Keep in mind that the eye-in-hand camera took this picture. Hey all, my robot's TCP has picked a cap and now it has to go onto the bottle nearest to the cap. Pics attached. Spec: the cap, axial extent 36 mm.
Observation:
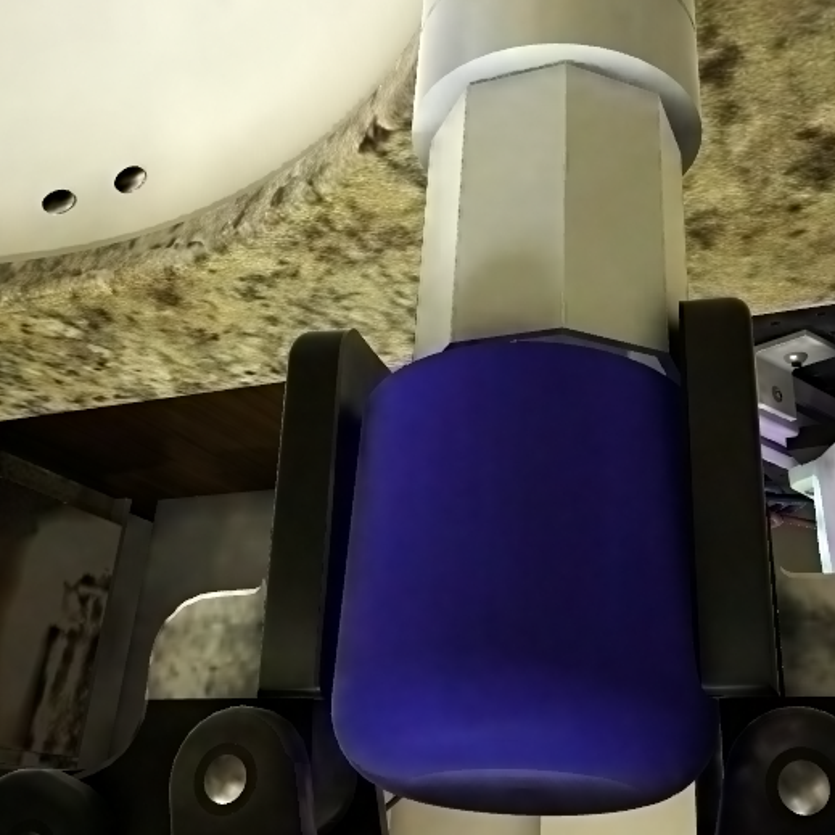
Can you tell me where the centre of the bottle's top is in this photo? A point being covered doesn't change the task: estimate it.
[551, 391]
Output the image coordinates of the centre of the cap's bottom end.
[529, 432]
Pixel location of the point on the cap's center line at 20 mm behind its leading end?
[526, 614]
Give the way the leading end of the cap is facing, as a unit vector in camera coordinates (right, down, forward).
[0.04, -0.83, 0.56]
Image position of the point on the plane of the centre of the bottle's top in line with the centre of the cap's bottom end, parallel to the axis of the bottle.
[530, 396]
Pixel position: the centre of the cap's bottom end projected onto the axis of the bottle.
[550, 427]
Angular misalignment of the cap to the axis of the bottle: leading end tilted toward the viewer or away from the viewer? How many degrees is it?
7 deg away
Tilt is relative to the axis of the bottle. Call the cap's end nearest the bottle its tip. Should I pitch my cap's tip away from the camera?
No.
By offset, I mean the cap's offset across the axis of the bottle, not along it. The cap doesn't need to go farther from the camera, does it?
No, it doesn't.
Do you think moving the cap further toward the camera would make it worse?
No
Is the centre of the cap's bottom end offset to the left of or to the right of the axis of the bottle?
left
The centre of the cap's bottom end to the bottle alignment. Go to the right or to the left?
right
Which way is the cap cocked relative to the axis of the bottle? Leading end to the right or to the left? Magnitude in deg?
1 deg left
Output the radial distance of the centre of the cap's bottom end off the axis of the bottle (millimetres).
2.7
